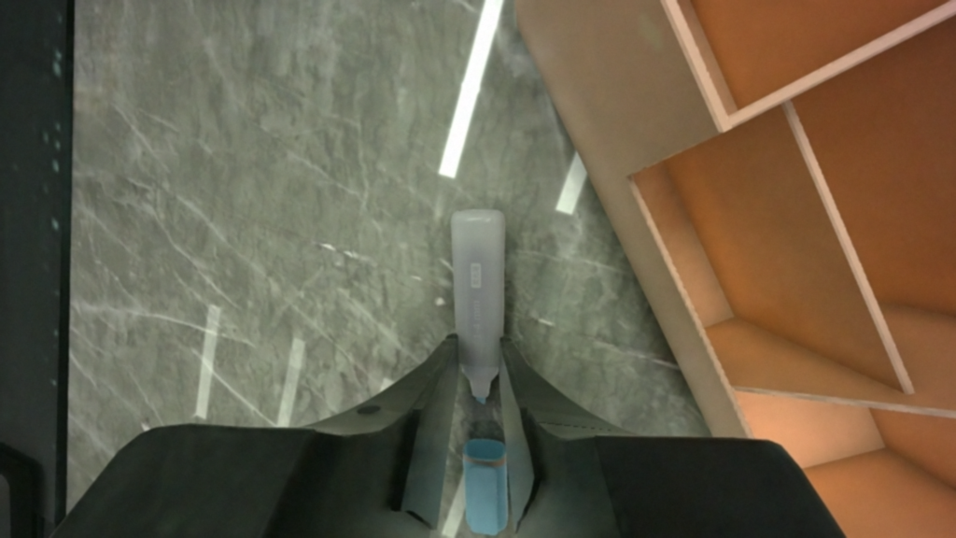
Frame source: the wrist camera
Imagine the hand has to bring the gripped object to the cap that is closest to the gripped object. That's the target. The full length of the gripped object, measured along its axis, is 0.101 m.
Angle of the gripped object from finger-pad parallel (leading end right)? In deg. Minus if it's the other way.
0

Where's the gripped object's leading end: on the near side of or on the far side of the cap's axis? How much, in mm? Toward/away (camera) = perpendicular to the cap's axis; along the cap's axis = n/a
2.3 mm to the far side

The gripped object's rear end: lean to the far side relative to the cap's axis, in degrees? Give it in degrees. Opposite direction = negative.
-10

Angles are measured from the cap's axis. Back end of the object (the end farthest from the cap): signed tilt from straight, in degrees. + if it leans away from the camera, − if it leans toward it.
-10°
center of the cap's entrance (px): (484, 449)
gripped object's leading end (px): (482, 402)
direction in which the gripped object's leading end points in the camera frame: [0.02, 0.95, 0.31]
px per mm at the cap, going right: 1.9

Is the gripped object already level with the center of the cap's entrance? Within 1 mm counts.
no
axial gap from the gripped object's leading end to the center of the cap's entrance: 25.7 mm
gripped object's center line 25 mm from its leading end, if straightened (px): (480, 358)
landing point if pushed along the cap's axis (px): (484, 446)
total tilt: 10 deg
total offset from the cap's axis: 2.3 mm
